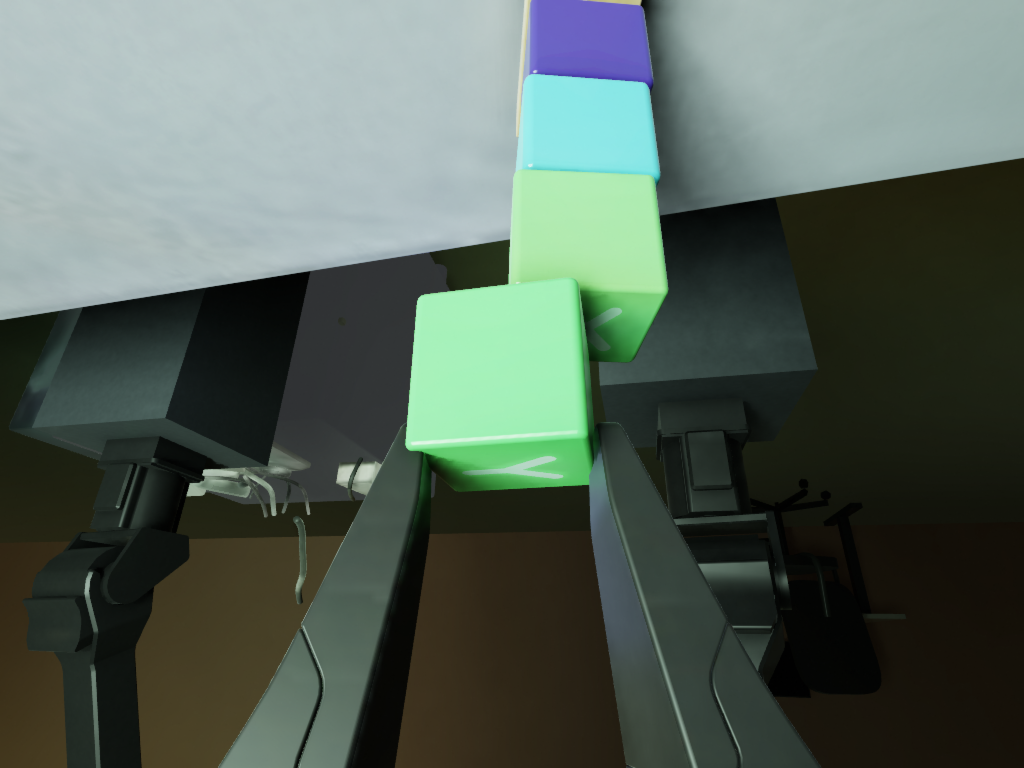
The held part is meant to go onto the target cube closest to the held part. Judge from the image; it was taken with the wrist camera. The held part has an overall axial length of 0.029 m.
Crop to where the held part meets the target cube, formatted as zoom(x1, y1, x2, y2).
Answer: zoom(260, 10, 820, 570)
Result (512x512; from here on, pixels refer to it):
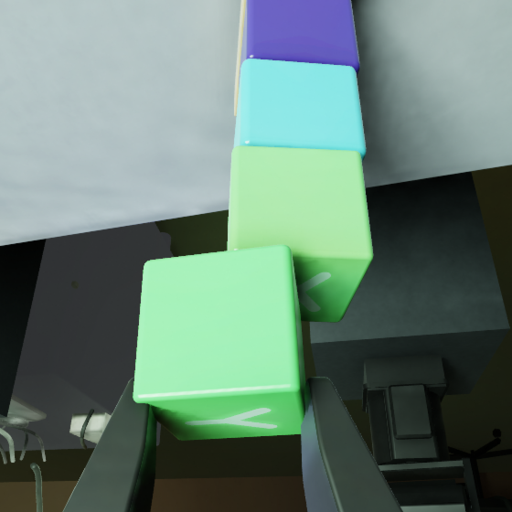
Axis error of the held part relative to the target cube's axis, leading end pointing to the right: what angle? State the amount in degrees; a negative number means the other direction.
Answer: -1
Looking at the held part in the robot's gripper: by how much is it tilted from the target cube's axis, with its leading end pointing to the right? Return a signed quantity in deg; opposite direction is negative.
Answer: -1
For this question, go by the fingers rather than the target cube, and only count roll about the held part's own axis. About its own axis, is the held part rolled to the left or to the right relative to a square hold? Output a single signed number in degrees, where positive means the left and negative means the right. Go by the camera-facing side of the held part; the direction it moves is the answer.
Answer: 13
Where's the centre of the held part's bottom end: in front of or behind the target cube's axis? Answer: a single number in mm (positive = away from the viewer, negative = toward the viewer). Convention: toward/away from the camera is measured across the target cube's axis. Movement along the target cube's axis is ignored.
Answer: -4
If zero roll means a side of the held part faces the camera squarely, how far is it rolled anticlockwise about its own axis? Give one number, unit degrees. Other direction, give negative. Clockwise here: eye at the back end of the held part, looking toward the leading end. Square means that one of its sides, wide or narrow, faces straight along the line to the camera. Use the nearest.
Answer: 11
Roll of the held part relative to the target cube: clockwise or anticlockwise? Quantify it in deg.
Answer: 13 degrees anticlockwise
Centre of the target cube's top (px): [292, 292]
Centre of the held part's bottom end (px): [228, 289]
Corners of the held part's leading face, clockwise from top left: [141, 258], [290, 240], [300, 314], [182, 325]
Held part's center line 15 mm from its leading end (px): [229, 352]
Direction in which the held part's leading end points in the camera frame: [-0.01, -0.90, 0.43]
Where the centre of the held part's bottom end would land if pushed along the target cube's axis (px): [228, 283]
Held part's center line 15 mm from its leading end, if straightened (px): [227, 351]
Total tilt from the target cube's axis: 1 degree
